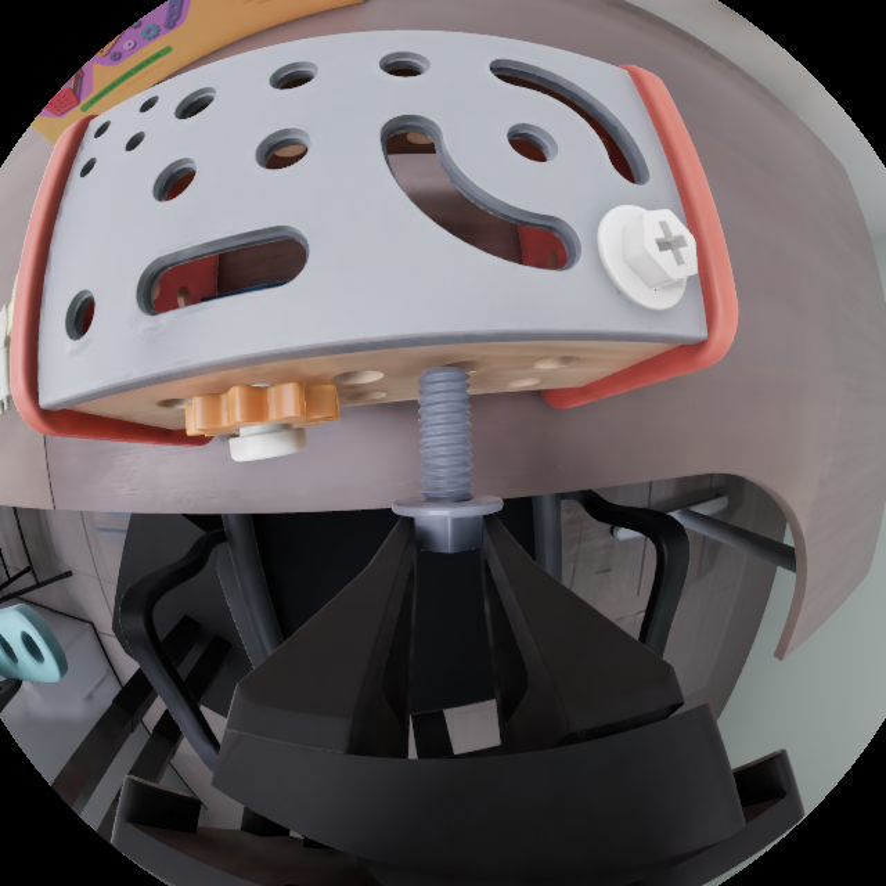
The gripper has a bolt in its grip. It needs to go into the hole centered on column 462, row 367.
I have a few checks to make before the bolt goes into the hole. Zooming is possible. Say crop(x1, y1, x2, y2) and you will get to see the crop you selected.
crop(290, 290, 600, 600)
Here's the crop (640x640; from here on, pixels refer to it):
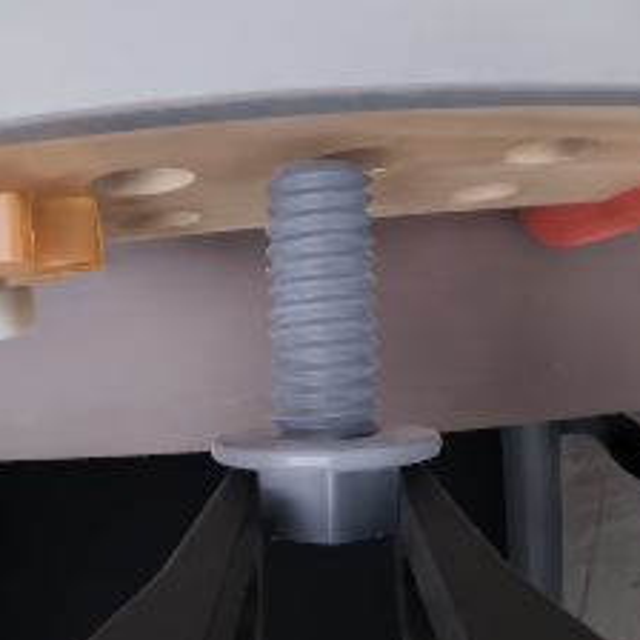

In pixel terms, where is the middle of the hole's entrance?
(356, 162)

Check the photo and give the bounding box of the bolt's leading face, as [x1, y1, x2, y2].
[272, 157, 369, 181]

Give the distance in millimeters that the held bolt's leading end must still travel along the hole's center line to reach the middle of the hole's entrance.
3 mm

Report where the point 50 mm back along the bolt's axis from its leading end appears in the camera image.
(331, 512)

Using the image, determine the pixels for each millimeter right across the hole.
6.2

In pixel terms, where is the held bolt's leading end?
(321, 170)

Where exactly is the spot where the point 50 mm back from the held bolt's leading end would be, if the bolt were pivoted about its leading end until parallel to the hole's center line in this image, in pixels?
(360, 509)

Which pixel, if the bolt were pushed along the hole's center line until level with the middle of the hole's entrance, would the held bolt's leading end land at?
(318, 148)

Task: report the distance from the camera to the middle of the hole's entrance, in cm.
12.1 cm

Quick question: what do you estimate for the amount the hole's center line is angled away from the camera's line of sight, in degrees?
76°

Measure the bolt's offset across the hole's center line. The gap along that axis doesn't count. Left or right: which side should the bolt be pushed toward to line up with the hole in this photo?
right

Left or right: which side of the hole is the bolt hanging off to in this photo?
left

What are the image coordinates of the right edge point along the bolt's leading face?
(370, 168)

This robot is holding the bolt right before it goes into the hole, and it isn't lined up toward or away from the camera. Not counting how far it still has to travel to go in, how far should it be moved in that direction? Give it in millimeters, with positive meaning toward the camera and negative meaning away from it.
-11 mm

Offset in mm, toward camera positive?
11 mm

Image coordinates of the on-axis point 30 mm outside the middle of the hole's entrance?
(379, 346)

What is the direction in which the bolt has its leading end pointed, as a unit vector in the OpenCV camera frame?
[-0.03, -1.00, 0.05]

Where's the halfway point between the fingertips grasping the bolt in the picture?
(326, 488)
